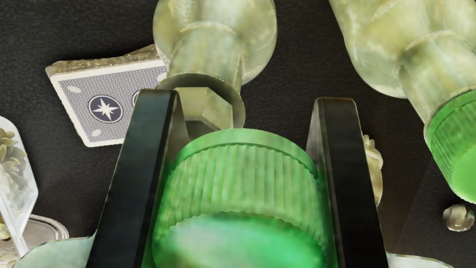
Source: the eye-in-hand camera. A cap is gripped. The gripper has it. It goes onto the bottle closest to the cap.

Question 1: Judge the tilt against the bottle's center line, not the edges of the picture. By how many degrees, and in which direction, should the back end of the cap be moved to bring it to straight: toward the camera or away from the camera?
2°, toward the camera
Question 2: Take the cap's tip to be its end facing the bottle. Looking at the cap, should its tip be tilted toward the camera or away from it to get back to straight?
away
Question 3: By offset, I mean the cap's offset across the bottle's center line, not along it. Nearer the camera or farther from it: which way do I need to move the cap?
Farther from it.
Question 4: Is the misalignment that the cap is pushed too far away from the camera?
No
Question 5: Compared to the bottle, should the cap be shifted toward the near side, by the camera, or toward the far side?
Toward the far side, 14 mm.
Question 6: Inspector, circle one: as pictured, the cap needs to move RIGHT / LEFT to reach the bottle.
Left
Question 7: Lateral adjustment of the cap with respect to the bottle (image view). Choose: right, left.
Left
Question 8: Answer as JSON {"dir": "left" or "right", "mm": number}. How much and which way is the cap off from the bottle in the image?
{"dir": "right", "mm": 12}
